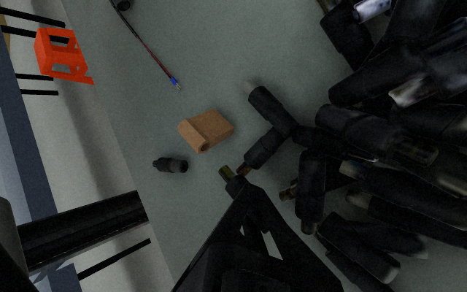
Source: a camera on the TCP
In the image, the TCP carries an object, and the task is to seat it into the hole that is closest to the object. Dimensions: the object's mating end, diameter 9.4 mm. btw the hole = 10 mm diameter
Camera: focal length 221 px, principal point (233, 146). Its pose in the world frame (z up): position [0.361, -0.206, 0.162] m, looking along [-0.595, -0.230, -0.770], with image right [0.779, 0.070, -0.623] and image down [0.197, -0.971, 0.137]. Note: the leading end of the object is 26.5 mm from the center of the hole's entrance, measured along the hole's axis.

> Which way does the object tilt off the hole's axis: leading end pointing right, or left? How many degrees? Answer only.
Right, 2°

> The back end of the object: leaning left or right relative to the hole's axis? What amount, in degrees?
Left, 2°

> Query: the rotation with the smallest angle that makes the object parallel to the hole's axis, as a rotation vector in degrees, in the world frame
[1, 1, 2]
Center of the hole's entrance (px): (205, 147)

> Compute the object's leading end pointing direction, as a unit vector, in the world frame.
[-0.86, 0.50, -0.03]
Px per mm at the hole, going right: 1.2

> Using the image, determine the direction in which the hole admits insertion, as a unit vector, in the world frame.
[-0.88, 0.48, 0.00]

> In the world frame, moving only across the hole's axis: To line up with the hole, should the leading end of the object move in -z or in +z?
-z
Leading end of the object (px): (222, 168)
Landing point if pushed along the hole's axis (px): (202, 147)
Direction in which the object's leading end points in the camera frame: [-0.62, -0.66, 0.42]
